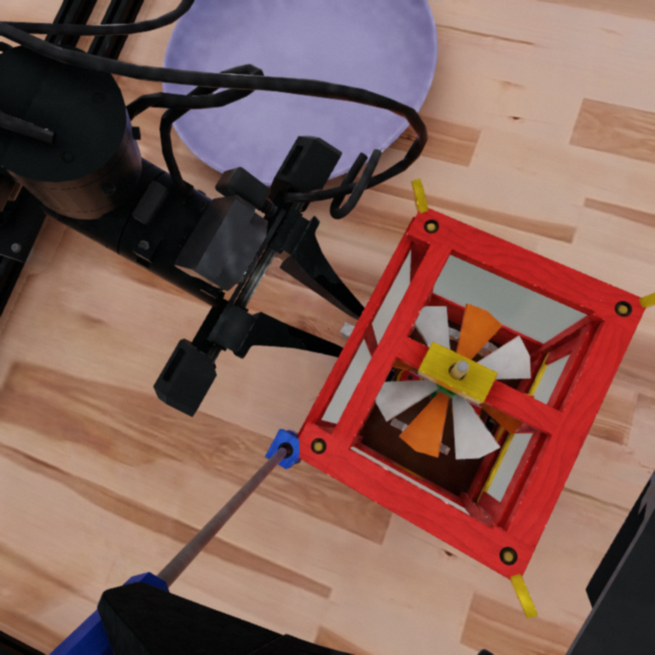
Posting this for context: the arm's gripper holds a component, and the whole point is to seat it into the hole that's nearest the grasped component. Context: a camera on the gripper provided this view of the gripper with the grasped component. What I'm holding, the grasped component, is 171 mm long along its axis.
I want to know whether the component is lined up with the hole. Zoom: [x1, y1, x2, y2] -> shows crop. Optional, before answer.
[230, 400, 330, 500]
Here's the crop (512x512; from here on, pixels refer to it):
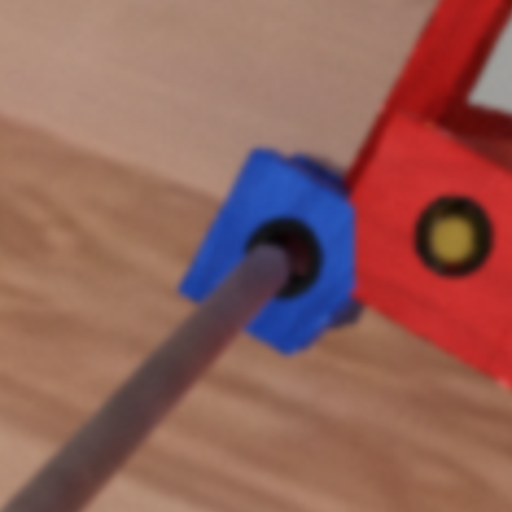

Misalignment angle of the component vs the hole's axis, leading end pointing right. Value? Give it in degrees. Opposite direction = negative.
1

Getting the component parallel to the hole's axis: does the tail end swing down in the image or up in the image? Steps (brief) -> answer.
Leading end at (276, 257)
50 mm back along its center line: (117, 430)
If it were straight, that would be at (130, 277)
The difference has a component of 154.4 px down in the image
At about 13.13 px/mm, that's 154.4 / 13.13 = 11.8 mm
Its tail end leans asin(11.8 / 50) = 14° that way, so its leading end points up in the image
=> up

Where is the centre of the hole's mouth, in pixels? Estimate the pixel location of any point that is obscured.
(283, 258)

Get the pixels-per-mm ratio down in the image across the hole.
10.4

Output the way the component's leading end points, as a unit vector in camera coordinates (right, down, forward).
[0.17, -0.03, 0.99]

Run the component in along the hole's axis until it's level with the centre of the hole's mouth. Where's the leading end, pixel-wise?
(284, 256)

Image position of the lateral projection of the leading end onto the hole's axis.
(274, 259)
